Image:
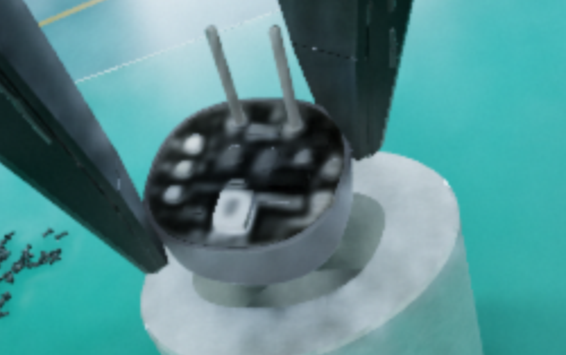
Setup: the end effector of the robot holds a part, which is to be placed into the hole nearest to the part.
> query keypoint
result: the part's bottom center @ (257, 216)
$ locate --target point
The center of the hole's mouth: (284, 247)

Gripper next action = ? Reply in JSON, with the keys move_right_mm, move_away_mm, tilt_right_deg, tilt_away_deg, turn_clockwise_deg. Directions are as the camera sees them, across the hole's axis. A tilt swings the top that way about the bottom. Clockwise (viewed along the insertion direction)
{"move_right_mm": 1.9, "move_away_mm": -2.4, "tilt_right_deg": -2, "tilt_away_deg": 21, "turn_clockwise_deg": 0}
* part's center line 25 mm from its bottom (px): (212, 89)
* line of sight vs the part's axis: 37°
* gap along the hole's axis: 5 mm
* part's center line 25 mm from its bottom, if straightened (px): (192, 52)
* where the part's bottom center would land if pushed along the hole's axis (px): (268, 243)
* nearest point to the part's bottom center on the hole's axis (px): (273, 219)
